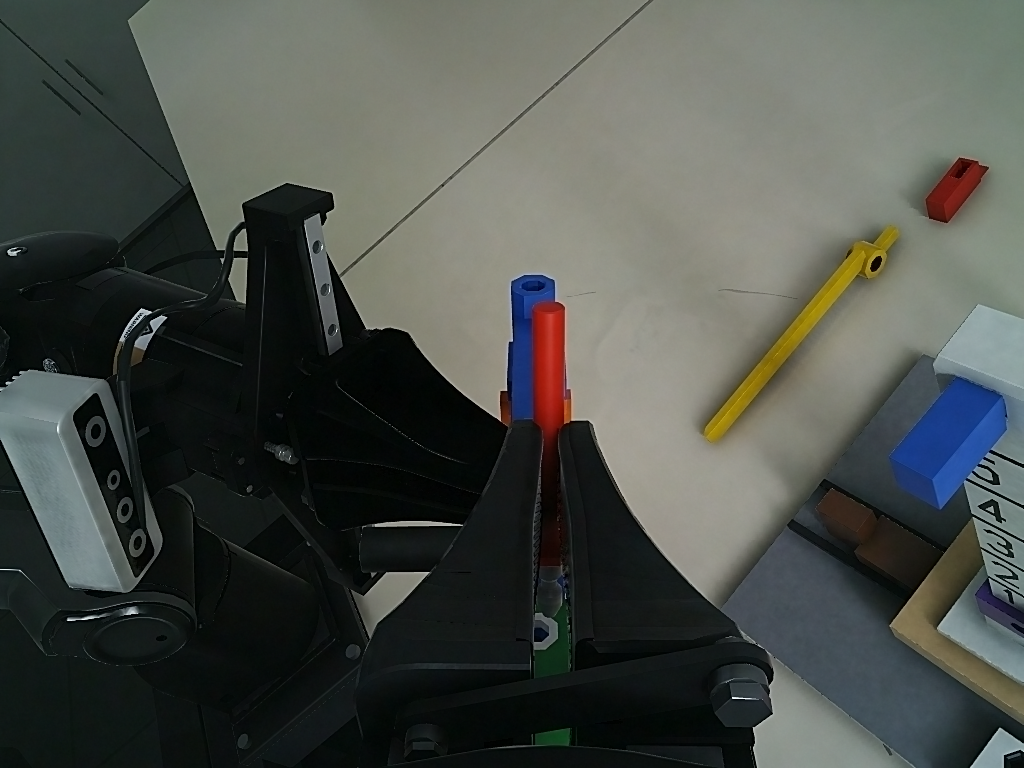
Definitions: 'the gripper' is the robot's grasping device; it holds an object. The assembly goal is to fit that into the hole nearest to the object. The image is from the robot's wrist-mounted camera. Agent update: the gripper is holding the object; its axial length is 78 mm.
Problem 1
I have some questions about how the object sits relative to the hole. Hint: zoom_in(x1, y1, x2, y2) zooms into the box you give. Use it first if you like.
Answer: zoom_in(440, 470, 680, 710)
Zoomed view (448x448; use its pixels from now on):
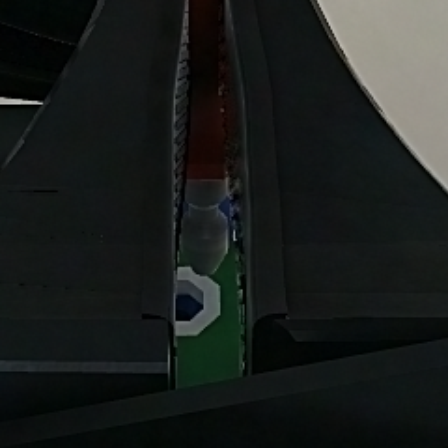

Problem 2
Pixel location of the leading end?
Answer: x=204, y=268

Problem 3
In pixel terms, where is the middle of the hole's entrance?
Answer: x=178, y=300

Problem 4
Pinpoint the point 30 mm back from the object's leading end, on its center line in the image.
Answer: x=203, y=74

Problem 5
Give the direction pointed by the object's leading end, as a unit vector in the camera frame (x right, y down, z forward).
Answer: [0.02, 0.89, 0.46]

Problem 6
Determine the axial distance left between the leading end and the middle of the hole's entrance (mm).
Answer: 12.2 mm

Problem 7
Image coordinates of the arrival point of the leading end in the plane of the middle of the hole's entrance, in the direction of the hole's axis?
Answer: x=204, y=327

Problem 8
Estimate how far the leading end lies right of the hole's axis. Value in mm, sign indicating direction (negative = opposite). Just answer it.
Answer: 3.3

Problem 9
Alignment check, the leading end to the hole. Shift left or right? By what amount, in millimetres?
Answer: left, 3.3 mm

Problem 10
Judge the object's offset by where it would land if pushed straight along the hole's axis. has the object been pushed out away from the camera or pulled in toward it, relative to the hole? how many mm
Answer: pulled in toward the camera, 4.2 mm

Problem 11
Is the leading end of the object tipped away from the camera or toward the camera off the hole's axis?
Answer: toward

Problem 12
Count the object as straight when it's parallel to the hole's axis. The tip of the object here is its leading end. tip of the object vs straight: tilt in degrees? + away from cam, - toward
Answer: -9°

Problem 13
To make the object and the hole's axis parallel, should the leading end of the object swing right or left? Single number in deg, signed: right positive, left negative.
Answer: 0

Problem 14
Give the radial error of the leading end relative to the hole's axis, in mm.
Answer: 5.4 mm
